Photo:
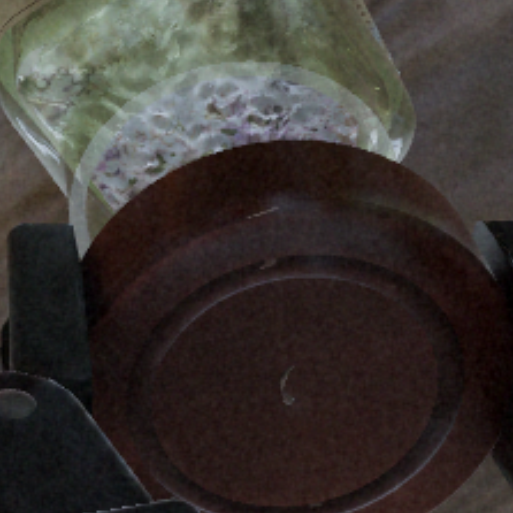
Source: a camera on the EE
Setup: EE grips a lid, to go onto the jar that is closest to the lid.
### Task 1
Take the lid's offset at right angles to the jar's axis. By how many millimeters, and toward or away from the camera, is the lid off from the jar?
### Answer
1.9 mm away from the camera.
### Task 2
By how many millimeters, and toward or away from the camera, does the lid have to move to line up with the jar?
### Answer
1.9 mm toward the camera.
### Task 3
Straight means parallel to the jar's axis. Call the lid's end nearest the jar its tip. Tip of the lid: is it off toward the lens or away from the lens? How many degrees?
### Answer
Away from the lens, 2°
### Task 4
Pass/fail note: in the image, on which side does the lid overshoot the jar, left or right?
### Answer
Right
